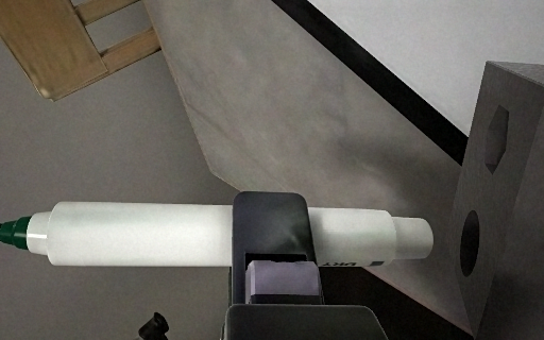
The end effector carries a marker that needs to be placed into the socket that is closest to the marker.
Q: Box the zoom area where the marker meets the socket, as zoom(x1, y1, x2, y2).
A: zoom(250, 70, 520, 340)
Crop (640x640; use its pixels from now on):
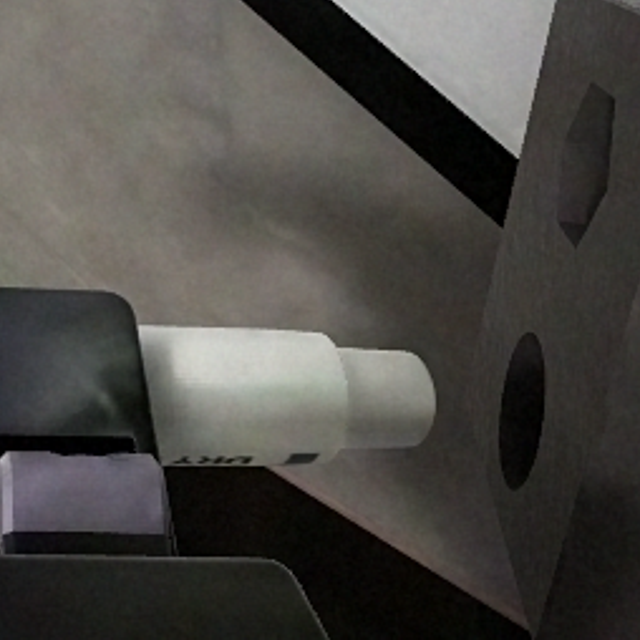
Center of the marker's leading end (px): x=413, y=398
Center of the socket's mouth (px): x=520, y=410
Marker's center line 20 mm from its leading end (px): x=278, y=397
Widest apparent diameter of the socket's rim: 159 px
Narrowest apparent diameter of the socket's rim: 44 px
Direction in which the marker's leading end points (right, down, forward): [0.99, 0.04, 0.16]
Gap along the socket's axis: 14.1 mm
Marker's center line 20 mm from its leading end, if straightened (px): x=269, y=375
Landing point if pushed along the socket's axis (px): x=520, y=416
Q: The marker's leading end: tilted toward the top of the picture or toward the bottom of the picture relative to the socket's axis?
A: Up
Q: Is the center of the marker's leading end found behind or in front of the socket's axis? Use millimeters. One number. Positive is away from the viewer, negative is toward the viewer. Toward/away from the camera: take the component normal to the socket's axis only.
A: -0.2
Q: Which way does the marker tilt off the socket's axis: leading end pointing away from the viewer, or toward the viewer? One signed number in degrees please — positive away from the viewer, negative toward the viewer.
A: 21
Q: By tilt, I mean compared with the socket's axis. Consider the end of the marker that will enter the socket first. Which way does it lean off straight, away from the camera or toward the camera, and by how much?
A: Away from the camera, 21°
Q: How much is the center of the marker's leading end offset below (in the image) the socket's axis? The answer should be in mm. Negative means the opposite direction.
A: 0.8
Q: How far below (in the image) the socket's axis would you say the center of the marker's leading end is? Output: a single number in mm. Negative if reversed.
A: 0.8
